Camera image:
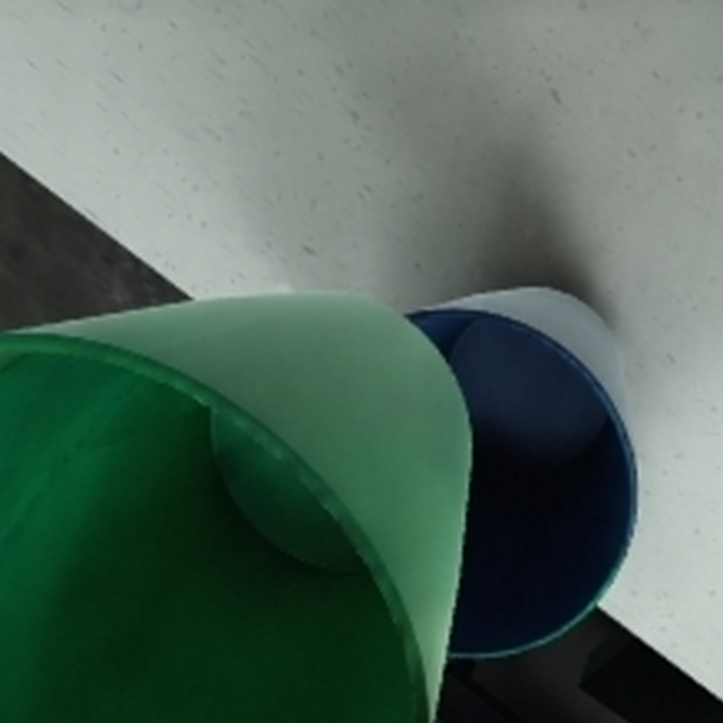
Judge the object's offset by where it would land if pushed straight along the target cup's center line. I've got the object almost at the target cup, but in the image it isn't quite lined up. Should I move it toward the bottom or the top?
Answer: bottom
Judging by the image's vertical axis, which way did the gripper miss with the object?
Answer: Up
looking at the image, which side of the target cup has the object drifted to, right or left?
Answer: left
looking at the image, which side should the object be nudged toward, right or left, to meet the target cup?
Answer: right
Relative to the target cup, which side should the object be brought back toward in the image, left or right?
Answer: Right
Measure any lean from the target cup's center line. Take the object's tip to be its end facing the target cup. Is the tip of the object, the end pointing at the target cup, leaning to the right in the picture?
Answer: No
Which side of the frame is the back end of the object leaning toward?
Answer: Right
